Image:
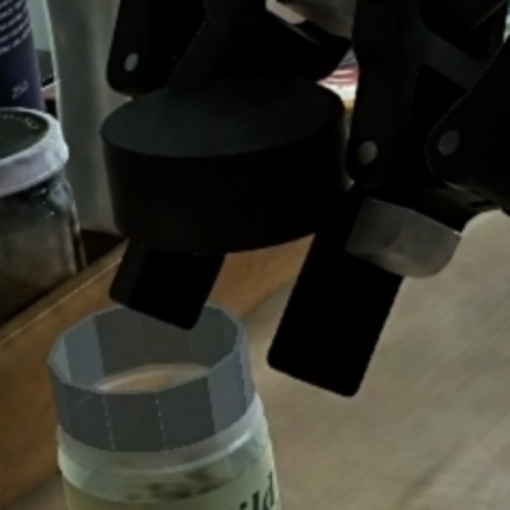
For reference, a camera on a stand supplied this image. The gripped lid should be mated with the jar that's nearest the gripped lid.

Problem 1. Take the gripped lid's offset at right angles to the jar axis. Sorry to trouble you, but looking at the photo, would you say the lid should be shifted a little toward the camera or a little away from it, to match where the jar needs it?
away

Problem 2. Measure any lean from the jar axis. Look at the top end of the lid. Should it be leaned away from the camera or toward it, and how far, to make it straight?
Toward the camera, 2 degrees

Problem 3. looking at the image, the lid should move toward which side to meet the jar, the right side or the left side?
the left side
